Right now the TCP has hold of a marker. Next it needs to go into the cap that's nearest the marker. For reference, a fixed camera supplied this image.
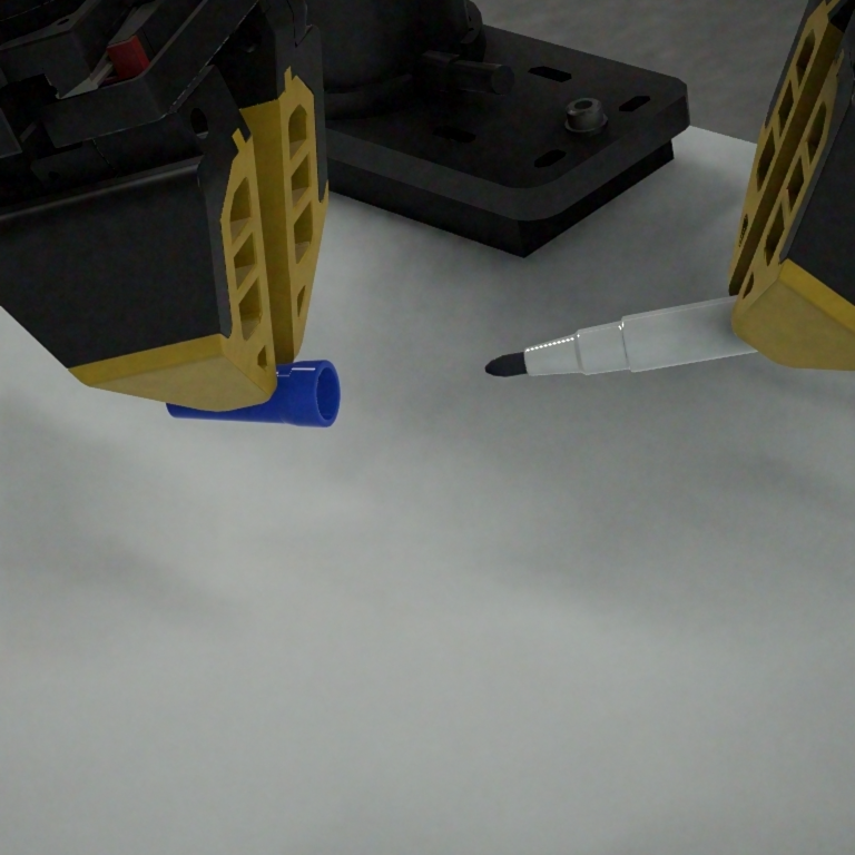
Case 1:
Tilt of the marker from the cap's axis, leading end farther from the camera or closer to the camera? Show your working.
If it were straight, the marker would be seen about 69° from end-on
It's seen about 82° from end-on
Its back end leans 82 - 69 = 13° farther from the camera, so its leading end points closer to the camera
Answer: closer

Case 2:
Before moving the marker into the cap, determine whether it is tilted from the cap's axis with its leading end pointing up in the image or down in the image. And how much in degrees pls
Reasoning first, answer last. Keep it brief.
Leading end at (485, 369)
30 mm back along its center line: (631, 343)
If it were straight, that would be at (627, 368)
The difference has a component of 24.8 px up in the image
At about 5.04 px/mm, that's 24.8 / 5.04 = 4.9 mm
Its back end leans asin(4.9 / 30) = 9° that way, so its leading end points down in the image
Answer: down, 9°

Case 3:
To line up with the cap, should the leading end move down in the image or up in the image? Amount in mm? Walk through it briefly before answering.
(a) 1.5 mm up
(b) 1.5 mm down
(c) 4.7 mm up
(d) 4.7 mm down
Leading end at (485, 369), cap at (327, 393)
Gap along the axis ≈ 33.6 mm
Pushed straight in, it lands at (332, 370)
Its miss has a component of 22.9 px up in the image
Scale that way ≈ 4.87 px/mm
Offset = 22.9 / 4.87 = 4.7 mm
Answer: d

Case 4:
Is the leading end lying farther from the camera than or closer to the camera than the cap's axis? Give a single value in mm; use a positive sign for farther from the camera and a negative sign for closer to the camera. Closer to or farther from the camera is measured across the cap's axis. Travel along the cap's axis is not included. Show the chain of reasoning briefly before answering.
Leading end at (485, 369), cap at (327, 393)
Gap along the axis ≈ 33.6 mm
Pushed straight in, it lands at (332, 370)
Its miss has a component of 4.6 px farther from the camera
Scale that way ≈ 1.96 px/mm
Offset = 4.6 / 1.96 = 2.3 mm
Answer: 2.3
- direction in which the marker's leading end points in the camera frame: [-0.97, 0.17, 0.16]
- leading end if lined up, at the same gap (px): (481, 392)
